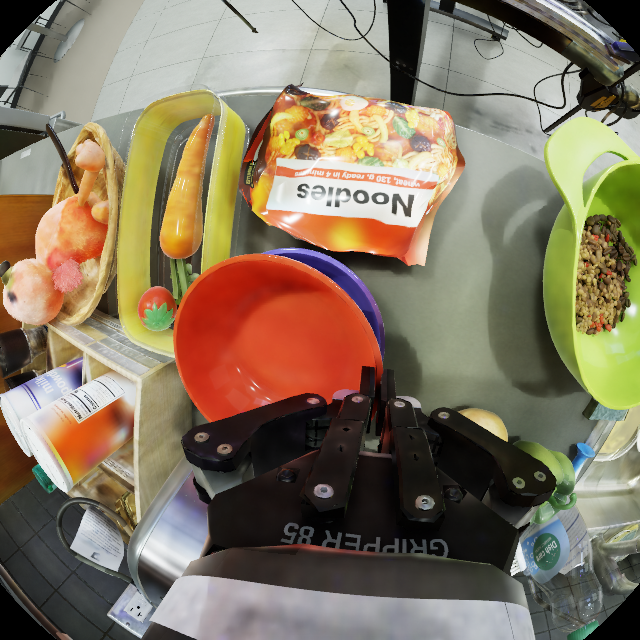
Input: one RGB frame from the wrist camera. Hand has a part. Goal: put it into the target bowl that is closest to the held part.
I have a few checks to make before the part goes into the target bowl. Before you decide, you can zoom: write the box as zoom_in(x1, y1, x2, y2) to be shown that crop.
zoom_in(130, 230, 400, 500)
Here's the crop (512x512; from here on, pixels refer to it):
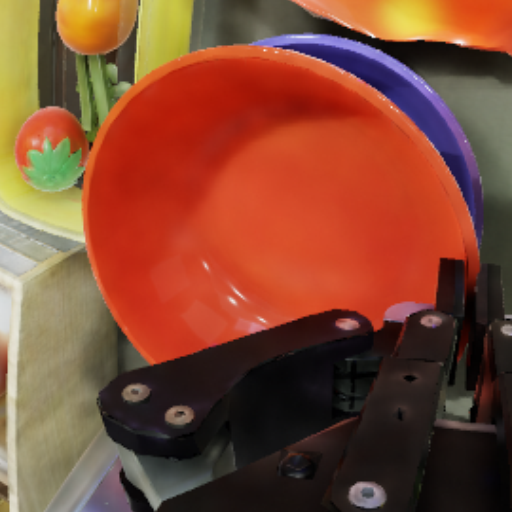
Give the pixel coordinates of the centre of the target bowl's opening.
(305, 212)
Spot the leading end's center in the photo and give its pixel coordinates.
(301, 218)
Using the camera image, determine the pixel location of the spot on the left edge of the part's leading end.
(200, 208)
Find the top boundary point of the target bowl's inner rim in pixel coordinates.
(302, 42)
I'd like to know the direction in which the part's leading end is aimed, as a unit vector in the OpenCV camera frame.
[0.24, -0.29, 0.93]
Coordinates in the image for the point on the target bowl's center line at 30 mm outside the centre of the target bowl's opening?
(279, 239)
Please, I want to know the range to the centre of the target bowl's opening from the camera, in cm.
21.8 cm
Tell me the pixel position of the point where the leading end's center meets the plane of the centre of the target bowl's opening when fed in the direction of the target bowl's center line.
(306, 213)
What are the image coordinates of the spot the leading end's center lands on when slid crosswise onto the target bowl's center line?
(300, 217)
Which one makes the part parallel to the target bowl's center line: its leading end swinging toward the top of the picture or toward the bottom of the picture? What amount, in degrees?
down, 3 degrees
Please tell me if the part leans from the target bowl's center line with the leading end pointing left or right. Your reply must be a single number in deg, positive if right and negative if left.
1
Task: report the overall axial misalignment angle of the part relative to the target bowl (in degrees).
3 degrees
